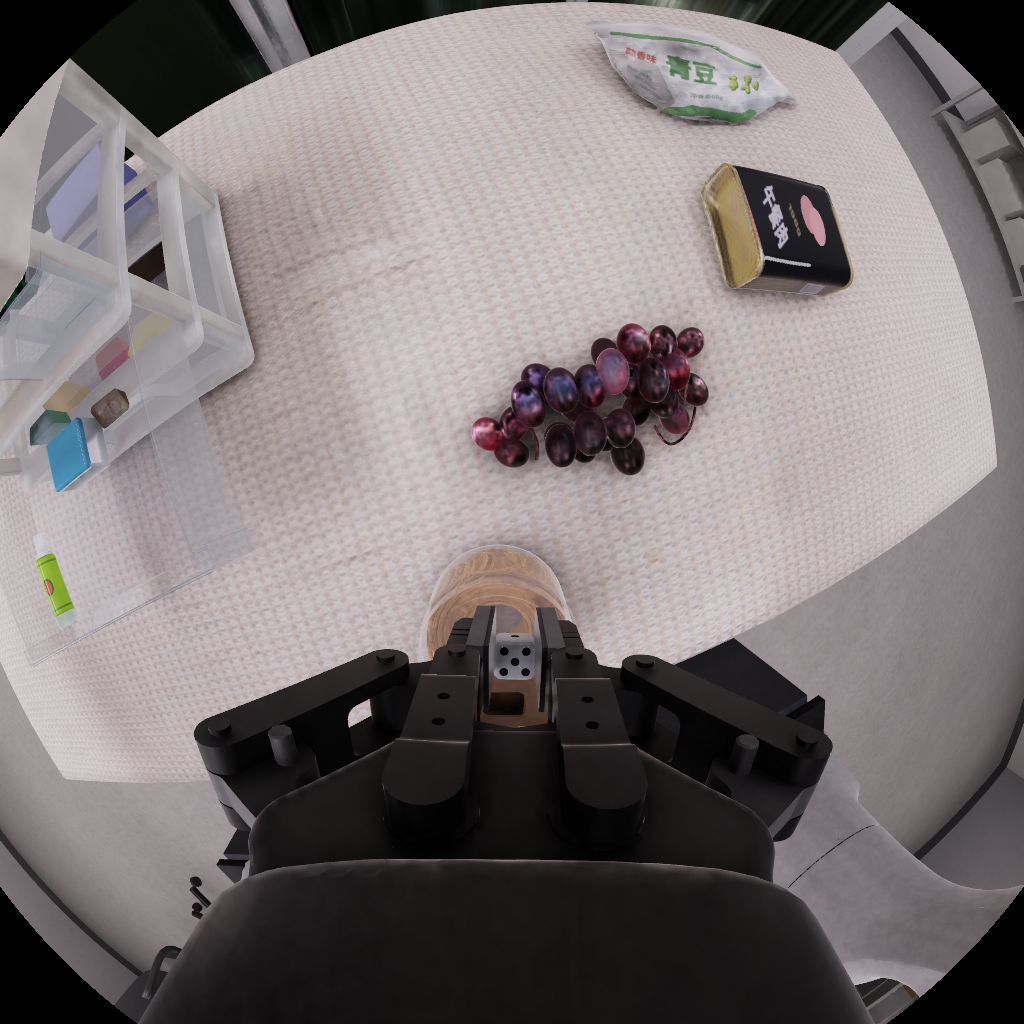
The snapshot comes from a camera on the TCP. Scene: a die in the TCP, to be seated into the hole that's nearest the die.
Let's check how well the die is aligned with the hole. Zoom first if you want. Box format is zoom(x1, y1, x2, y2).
zoom(430, 610, 570, 750)
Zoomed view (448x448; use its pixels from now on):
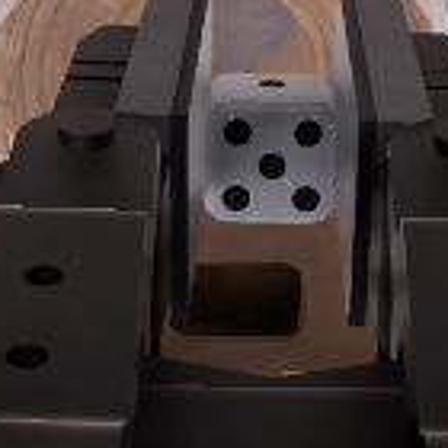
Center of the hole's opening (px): (236, 298)
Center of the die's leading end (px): (268, 207)
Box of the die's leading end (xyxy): [205, 186, 334, 229]
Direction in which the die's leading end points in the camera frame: [-0.02, 1.00, -0.03]
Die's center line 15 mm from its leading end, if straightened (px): (270, 93)
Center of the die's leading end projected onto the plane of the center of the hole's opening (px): (266, 279)
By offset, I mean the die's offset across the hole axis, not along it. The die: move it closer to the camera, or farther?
Closer
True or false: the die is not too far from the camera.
False
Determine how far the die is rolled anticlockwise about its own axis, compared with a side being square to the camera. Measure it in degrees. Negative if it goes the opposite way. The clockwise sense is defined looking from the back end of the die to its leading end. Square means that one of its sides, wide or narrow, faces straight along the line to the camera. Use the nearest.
2
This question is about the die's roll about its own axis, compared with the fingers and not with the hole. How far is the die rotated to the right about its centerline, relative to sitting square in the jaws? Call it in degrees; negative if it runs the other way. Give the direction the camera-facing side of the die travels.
2
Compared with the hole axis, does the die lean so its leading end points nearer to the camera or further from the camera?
Nearer
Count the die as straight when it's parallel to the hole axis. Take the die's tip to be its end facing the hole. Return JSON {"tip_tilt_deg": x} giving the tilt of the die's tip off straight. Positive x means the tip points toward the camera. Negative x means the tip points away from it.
{"tip_tilt_deg": 10}
